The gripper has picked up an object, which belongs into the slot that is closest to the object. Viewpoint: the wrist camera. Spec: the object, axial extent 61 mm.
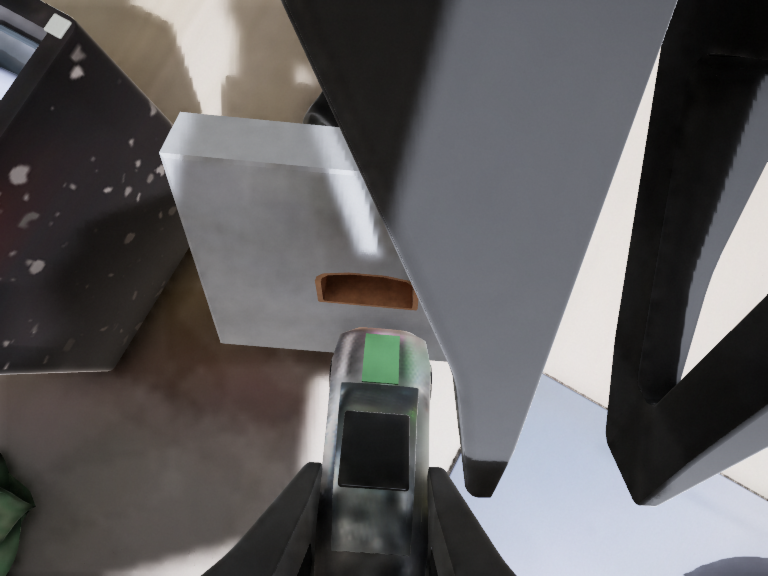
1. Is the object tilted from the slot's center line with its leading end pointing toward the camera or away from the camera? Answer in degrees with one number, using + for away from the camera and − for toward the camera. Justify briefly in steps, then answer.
If it were straight, the object would be seen about 57° from end-on
It's seen about 56° from end-on
Its rear end leans 57 - 56 = 1° toward the camera, so its leading end points away from the camera
Answer: +1
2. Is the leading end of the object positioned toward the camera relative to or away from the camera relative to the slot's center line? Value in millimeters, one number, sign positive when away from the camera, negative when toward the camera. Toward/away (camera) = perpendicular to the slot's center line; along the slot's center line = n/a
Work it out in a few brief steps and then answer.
Leading end at [383, 332], slot at [368, 290]
Gap along the axis ≈ 13.3 mm
Pushed straight in, it lands at [385, 291]
Its miss has a component of 0.8 px toward the camera
Scale that way ≈ 2.26 px/mm
Offset = 0.8 / 2.26 = 0.4 mm
Answer: -0.4
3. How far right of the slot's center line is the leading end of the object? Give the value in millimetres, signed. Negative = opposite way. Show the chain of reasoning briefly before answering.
Leading end at [383, 332], slot at [368, 290]
Gap along the axis ≈ 13.3 mm
Pushed straight in, it lands at [385, 291]
Its miss has a component of 17.8 px right
Scale that way ≈ 3.69 px/mm
Offset = 17.8 / 3.69 = 4.8 mm
Answer: +4.8
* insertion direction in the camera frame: [0.05, -0.78, 0.62]
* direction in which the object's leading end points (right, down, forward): [0.05, -0.77, 0.64]
